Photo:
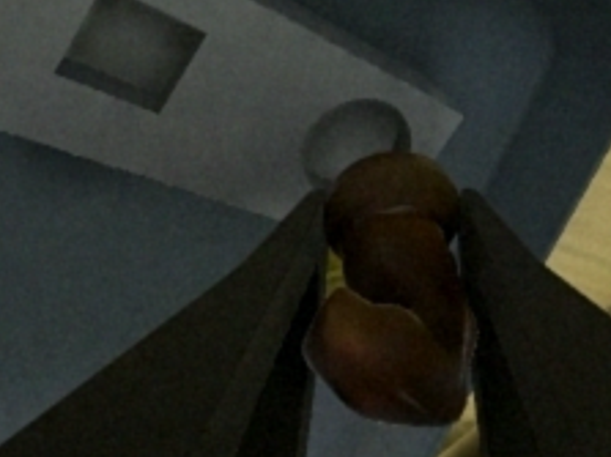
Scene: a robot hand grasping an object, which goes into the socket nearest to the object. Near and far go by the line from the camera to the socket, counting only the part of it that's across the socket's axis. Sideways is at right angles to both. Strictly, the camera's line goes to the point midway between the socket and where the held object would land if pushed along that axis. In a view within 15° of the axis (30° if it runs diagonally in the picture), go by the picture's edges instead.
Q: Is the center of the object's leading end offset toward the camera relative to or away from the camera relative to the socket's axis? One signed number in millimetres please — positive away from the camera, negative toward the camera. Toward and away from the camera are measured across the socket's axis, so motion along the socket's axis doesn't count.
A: -8.1
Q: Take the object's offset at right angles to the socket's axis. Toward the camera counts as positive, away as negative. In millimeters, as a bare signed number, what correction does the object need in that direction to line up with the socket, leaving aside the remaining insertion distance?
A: -8.1
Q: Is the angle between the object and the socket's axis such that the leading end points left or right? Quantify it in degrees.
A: right, 13 degrees
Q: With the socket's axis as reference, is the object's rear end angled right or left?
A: left
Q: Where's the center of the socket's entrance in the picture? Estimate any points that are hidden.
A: (357, 150)
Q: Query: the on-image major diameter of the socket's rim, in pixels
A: 116 px
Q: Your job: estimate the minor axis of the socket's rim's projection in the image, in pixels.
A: 94 px
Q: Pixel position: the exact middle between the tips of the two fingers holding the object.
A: (393, 211)
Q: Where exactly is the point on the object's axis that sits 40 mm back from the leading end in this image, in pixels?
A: (421, 377)
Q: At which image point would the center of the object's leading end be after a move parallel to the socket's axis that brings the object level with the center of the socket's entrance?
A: (347, 127)
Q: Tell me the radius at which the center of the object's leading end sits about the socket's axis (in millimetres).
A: 8.1 mm
